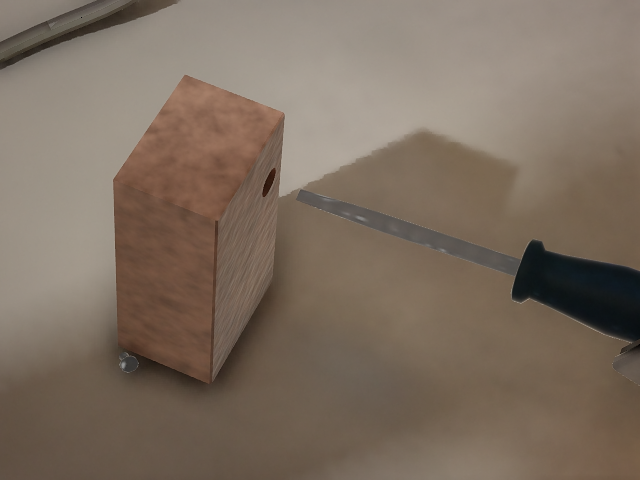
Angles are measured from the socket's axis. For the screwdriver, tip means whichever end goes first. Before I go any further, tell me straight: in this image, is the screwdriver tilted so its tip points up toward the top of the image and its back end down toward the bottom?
No
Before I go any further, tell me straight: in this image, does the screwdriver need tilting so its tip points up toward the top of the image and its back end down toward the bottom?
Yes
